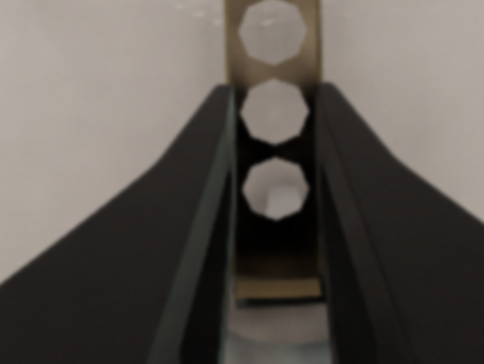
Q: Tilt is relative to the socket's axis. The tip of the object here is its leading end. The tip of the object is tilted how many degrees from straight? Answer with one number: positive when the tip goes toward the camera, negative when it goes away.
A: +7°

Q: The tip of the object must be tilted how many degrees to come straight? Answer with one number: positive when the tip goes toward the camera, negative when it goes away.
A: -7°

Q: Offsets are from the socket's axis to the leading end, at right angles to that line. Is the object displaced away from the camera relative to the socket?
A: No

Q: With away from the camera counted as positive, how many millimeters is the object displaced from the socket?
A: -4.3 mm

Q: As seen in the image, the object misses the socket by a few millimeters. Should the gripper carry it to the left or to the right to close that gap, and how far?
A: To the right, 2.9 mm
